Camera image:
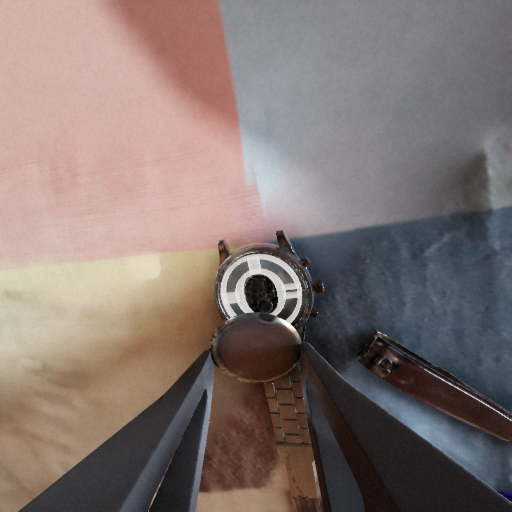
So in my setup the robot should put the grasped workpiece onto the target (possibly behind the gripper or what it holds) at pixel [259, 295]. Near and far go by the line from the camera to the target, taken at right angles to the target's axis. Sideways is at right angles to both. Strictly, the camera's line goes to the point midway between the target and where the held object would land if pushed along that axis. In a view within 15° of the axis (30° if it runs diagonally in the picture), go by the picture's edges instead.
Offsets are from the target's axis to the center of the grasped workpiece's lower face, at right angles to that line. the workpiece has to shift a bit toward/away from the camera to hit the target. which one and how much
toward, 19.9 mm
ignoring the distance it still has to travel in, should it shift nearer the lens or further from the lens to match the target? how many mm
nearer the lens, 19.9 mm
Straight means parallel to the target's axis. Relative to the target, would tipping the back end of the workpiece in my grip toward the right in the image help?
No
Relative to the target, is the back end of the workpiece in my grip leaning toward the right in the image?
Yes
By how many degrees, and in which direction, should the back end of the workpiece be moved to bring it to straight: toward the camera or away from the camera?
7°, toward the camera
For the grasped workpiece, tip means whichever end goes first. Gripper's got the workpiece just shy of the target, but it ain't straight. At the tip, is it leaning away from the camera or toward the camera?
Toward
